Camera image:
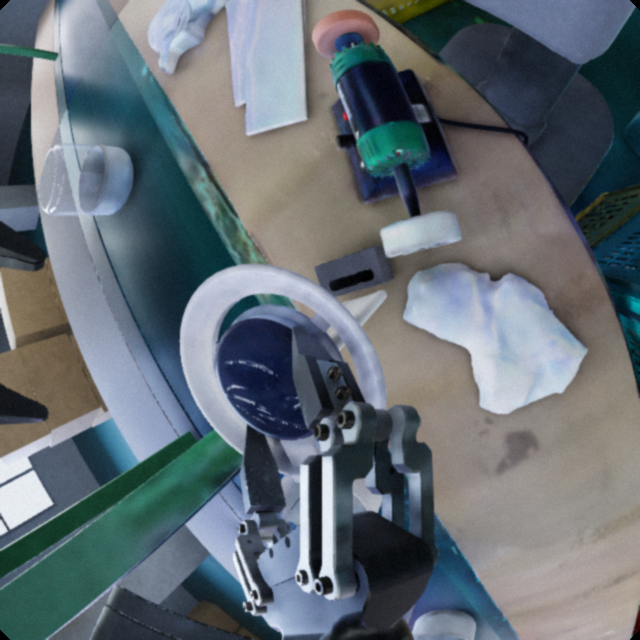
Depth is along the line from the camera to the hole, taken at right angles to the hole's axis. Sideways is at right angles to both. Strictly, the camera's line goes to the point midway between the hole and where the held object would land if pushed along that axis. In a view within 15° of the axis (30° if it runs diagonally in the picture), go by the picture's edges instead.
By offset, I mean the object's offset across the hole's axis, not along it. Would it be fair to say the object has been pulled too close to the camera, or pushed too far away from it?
pulled
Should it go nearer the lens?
No
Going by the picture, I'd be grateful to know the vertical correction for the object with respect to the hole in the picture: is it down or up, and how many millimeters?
Up, 26.2 mm
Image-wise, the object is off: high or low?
Low
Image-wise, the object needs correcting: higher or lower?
Higher
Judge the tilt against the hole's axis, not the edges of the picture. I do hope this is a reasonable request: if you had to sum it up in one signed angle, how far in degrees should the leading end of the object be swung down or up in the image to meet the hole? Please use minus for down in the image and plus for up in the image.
-4°
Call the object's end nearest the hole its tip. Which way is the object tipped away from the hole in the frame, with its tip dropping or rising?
rising
